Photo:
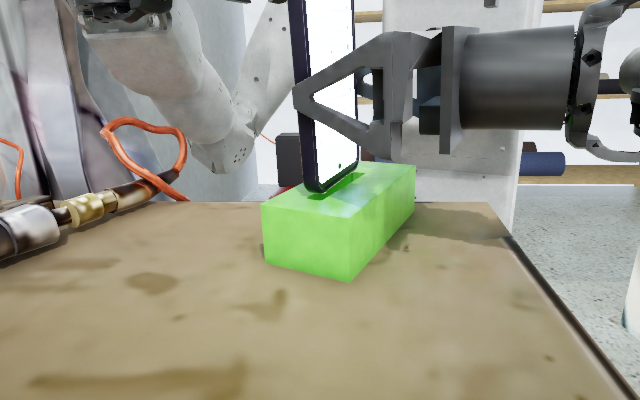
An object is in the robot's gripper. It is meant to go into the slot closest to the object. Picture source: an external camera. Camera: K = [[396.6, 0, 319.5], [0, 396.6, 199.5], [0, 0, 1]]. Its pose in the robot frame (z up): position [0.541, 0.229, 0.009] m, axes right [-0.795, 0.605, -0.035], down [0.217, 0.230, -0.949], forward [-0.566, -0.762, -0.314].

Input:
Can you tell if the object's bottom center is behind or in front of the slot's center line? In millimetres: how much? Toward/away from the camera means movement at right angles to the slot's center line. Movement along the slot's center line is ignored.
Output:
Hard to tell from this view: somewhere between 6 mm in front and 7 mm behind. I'd look again from closer, or from another side.

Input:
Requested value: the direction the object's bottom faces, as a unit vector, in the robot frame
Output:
[-0.06, -0.02, -1.00]

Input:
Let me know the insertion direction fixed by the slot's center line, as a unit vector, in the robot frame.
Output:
[0.00, 0.00, -1.00]

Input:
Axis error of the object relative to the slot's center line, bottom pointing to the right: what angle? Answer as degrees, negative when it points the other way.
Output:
2

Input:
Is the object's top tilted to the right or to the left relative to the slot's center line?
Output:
Left

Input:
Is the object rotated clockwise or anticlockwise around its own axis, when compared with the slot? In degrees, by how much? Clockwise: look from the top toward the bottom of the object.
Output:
Anticlockwise, 1°

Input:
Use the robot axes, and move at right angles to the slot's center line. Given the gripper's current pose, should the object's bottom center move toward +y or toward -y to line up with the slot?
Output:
+y

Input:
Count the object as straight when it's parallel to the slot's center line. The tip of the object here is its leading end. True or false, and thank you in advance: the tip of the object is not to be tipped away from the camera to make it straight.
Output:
True

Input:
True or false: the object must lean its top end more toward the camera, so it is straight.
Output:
False

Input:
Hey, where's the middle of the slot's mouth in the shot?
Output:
(338, 184)

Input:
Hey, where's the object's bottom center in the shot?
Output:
(334, 181)

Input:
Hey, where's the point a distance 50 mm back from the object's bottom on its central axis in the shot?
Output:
(331, 118)

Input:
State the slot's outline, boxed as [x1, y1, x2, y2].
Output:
[305, 171, 366, 200]

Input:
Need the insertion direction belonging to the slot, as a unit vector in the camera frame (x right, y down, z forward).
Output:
[0.03, 0.95, 0.31]

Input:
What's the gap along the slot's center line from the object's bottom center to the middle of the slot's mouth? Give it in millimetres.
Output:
3 mm

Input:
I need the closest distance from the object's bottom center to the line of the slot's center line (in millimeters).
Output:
3 mm
